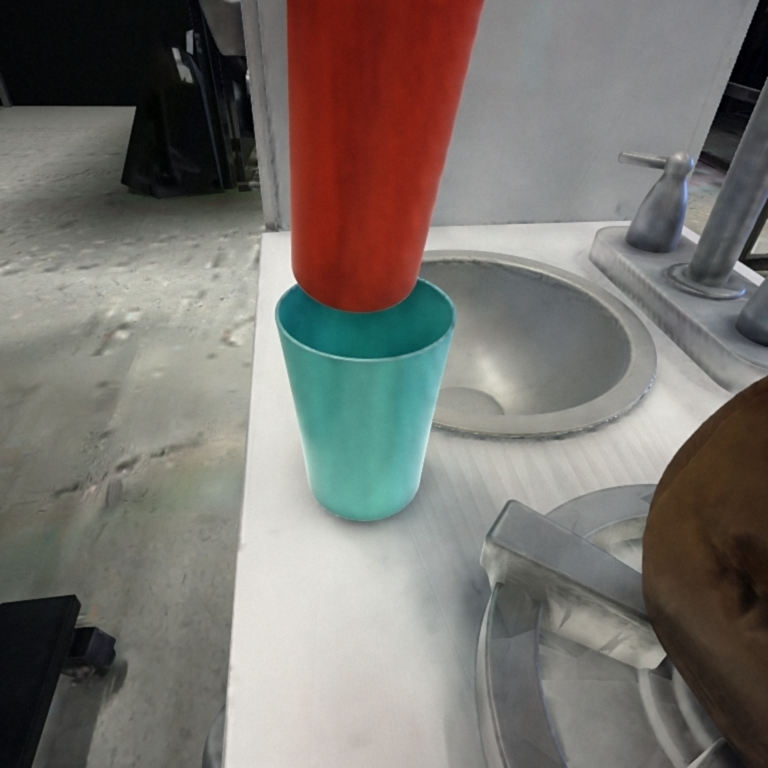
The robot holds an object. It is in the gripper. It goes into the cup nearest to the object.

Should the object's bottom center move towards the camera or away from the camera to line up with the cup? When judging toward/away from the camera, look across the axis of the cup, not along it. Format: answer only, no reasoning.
towards

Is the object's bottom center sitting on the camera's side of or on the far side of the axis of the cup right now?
far side

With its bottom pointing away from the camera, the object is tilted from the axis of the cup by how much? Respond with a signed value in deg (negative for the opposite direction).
+15

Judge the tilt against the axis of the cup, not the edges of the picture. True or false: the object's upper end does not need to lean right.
true
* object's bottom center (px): [354, 270]
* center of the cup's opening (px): [366, 308]
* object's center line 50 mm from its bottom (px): [376, 77]
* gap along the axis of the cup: 7.1 mm
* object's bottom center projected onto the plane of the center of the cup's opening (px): [354, 293]
